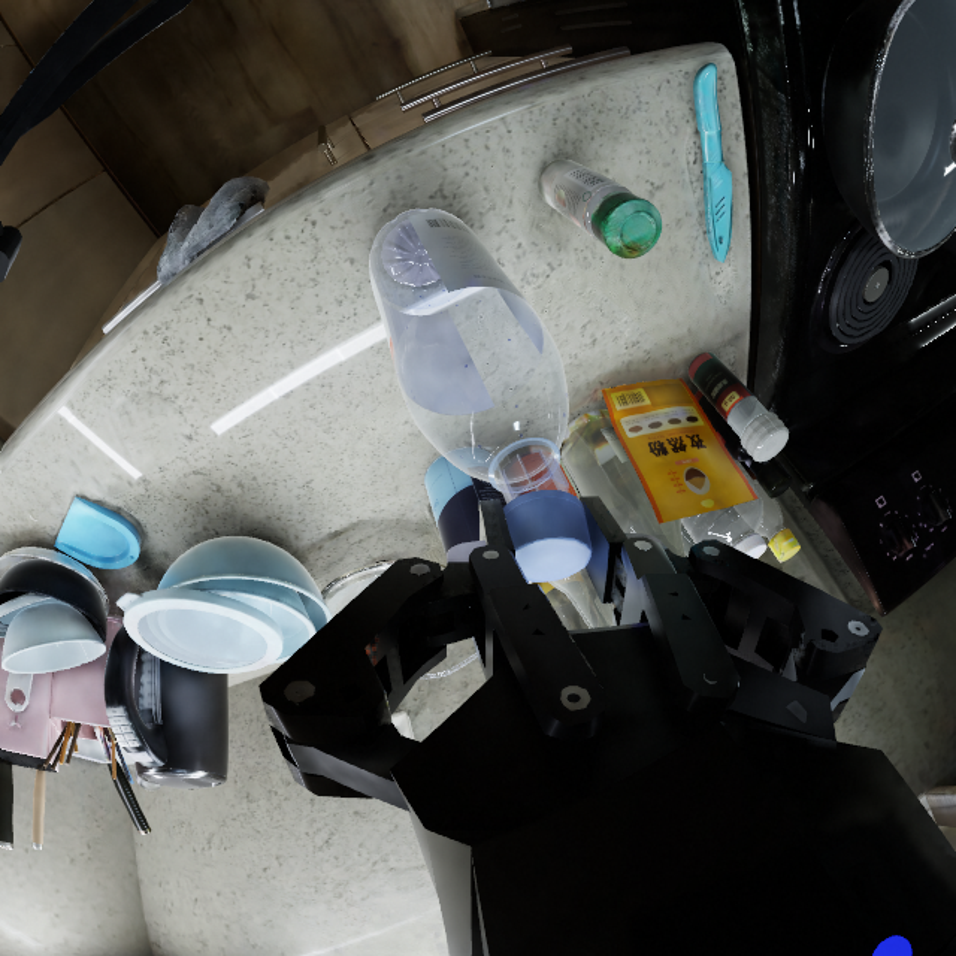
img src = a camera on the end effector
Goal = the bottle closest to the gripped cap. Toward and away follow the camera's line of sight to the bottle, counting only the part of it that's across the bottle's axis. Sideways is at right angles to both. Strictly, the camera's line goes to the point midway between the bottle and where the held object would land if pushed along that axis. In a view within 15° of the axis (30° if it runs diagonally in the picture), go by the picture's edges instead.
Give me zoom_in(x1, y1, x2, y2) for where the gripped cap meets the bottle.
zoom_in(420, 400, 630, 610)
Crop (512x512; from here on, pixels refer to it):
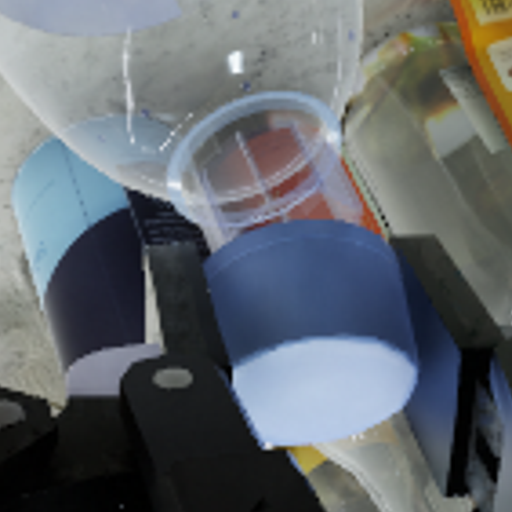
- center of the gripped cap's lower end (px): (296, 284)
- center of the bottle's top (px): (292, 241)
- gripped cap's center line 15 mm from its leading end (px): (310, 373)
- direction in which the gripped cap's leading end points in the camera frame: [-0.05, -0.76, 0.65]
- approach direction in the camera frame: [-0.27, -0.72, 0.64]
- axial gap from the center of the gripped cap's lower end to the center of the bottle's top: 13.7 mm
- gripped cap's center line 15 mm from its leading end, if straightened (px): (334, 368)
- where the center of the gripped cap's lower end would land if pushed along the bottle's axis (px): (264, 213)
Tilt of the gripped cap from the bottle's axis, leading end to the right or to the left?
right
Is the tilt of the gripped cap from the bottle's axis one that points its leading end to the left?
no
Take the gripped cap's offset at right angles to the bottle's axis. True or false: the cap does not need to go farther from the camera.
False
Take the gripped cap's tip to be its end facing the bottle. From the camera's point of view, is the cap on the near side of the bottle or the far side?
The near side.
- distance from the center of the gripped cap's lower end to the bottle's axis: 10.0 mm
